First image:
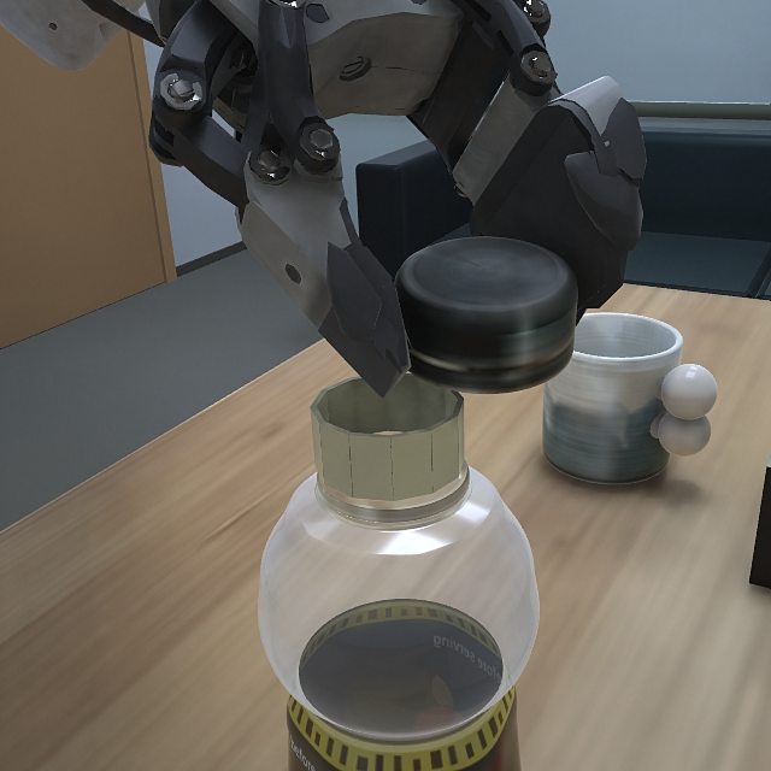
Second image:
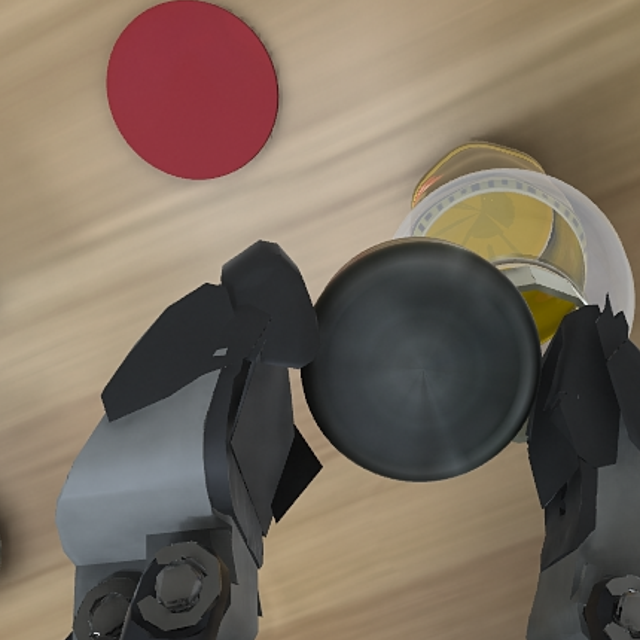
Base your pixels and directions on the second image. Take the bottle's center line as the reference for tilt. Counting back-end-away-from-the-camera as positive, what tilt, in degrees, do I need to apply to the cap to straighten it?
8 degrees
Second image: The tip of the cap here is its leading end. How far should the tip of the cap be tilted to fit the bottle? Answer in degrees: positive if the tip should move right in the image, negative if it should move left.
+6°
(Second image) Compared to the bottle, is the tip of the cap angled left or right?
Left.
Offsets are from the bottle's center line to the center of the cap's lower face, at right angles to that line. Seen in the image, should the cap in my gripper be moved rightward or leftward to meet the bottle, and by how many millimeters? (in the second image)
Rightward, 21.4 mm
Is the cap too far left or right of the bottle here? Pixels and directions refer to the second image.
left
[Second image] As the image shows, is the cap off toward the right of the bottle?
No
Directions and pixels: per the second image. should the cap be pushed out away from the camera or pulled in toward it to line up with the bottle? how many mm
pushed out away from the camera, 10.3 mm
